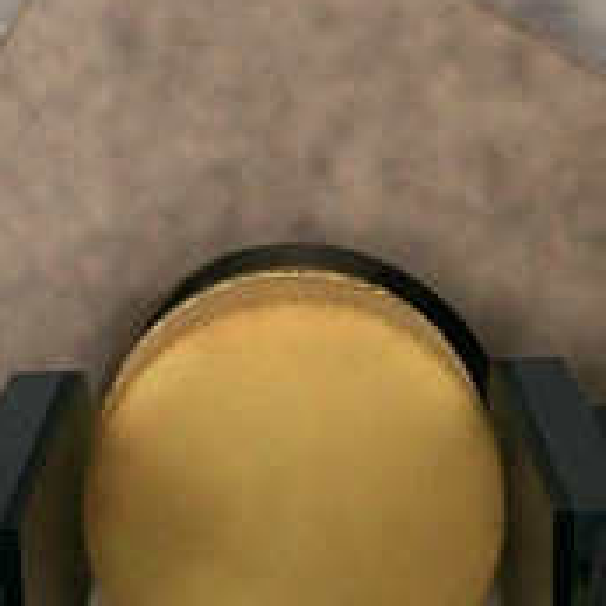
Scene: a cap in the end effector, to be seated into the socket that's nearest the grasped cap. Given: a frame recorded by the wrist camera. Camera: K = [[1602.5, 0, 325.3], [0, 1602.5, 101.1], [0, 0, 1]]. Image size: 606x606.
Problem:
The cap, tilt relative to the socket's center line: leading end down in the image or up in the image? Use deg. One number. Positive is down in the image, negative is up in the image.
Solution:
-2
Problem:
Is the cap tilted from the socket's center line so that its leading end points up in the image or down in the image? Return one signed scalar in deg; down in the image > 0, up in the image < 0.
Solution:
-2
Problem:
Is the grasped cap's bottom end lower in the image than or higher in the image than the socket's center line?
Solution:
Higher
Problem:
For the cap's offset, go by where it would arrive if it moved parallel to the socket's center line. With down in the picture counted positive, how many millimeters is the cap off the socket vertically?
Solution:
-1 mm
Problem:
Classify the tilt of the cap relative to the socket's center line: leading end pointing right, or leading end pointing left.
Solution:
Left
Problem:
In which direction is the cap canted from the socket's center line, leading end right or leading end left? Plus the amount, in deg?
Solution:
Left, 10°
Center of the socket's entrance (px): (298, 460)
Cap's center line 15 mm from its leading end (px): (295, 503)
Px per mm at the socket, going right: 9.5
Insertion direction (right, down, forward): [0.14, 0.00, 0.99]
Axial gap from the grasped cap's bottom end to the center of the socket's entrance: 4 mm
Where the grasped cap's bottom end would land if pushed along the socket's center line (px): (299, 452)
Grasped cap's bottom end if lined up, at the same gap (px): (292, 469)
